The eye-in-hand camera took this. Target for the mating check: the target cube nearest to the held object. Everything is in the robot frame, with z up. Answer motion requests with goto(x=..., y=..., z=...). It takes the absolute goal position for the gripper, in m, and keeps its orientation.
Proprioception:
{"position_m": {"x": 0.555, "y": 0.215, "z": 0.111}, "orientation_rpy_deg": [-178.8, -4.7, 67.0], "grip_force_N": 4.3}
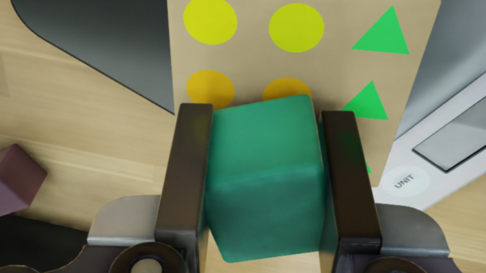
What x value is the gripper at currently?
0.555
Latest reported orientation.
[-178.8, -4.7, 67.0]
